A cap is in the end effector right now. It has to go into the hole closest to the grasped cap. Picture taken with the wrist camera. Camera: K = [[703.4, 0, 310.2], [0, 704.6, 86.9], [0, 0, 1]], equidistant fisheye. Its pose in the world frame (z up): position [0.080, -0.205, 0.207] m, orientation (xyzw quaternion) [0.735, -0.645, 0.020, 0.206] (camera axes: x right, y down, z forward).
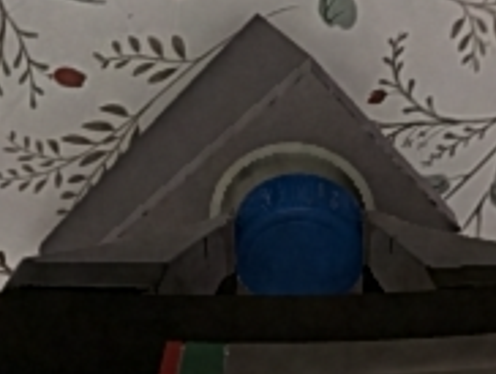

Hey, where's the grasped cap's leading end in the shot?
(299, 228)

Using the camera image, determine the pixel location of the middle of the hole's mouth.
(292, 220)

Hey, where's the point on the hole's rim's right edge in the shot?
(366, 224)

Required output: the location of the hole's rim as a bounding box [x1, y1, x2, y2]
[219, 151, 366, 283]

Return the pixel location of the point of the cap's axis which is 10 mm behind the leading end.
(298, 255)

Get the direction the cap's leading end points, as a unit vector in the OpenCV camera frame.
[0.00, -0.42, 0.91]

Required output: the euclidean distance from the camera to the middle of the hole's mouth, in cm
16.5 cm

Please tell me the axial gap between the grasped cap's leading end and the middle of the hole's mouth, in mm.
3.6

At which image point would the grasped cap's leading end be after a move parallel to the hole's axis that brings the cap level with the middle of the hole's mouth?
(299, 221)

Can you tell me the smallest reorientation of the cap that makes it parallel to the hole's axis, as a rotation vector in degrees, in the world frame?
[-2, 9, -3]

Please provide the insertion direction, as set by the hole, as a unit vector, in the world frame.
[0.03, -0.30, -0.95]

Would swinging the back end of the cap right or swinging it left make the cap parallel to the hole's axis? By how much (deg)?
1° left

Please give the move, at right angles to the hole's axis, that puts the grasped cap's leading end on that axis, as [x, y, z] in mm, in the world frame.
[0.0, 1.6, -0.5]

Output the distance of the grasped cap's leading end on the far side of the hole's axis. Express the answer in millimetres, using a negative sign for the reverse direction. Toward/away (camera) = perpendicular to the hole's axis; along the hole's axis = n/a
0.1

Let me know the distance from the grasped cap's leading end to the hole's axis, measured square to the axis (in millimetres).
1.7

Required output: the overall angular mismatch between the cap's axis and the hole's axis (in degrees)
9
